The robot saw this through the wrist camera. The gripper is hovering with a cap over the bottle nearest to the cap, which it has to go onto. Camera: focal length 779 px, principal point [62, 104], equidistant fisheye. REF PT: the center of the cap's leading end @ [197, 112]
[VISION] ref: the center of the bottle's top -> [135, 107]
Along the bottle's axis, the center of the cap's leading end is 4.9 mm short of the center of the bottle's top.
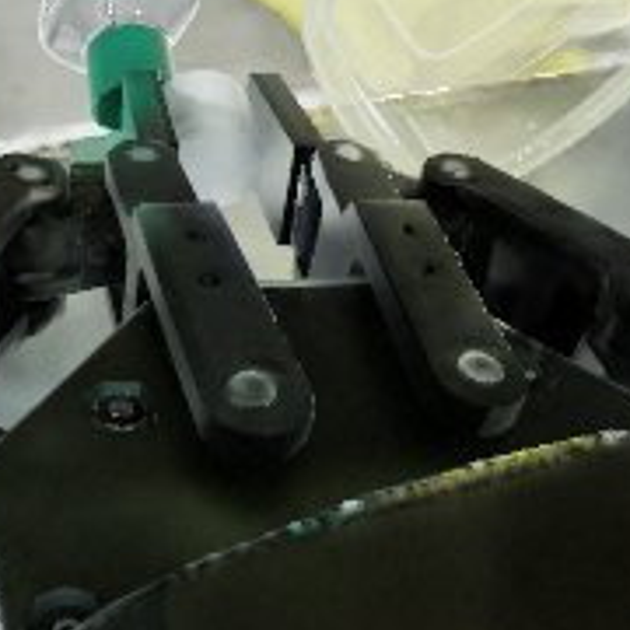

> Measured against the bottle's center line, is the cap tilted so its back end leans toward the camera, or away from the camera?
toward
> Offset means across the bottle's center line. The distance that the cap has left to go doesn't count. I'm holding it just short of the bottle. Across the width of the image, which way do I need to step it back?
To the left.
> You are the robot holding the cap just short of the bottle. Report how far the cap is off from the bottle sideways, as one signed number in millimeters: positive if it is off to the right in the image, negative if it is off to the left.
+13 mm
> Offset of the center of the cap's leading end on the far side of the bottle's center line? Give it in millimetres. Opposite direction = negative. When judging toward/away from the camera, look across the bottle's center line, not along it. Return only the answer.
-1
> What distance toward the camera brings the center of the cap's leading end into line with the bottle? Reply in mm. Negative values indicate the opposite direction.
-1
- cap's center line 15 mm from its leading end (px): [209, 159]
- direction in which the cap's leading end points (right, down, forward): [-0.03, -0.63, 0.78]
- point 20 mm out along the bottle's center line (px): [147, 183]
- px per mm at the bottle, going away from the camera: 2.7
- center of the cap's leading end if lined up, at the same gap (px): [138, 125]
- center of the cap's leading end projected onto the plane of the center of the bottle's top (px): [193, 95]
